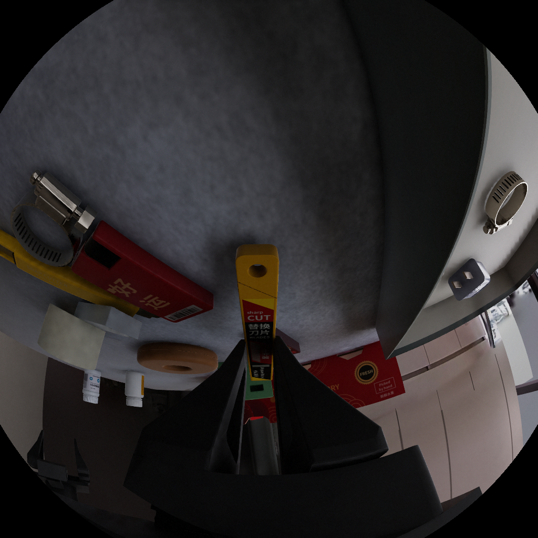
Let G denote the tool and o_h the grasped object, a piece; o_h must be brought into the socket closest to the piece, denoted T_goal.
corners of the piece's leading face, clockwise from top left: (250, 372), (271, 371), (272, 380), (250, 381)
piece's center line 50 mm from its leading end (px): (259, 339)
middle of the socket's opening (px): (256, 387)
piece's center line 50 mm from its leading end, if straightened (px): (266, 362)

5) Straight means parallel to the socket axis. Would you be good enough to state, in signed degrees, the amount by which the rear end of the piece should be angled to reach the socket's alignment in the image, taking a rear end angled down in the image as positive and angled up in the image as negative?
+15°

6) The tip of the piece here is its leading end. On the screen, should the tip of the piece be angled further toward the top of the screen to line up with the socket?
Yes
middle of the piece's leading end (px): (261, 376)

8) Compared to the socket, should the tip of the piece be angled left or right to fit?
Left.

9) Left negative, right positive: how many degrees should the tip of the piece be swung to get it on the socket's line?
-4°

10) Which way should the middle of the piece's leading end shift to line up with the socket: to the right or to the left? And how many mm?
0.0 mm

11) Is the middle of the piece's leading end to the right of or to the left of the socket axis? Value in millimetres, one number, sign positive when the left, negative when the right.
0.0
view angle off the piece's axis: 23 deg

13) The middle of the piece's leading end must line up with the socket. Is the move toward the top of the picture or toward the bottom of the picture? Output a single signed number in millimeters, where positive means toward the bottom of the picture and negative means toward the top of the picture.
-0.7
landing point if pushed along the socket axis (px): (256, 388)
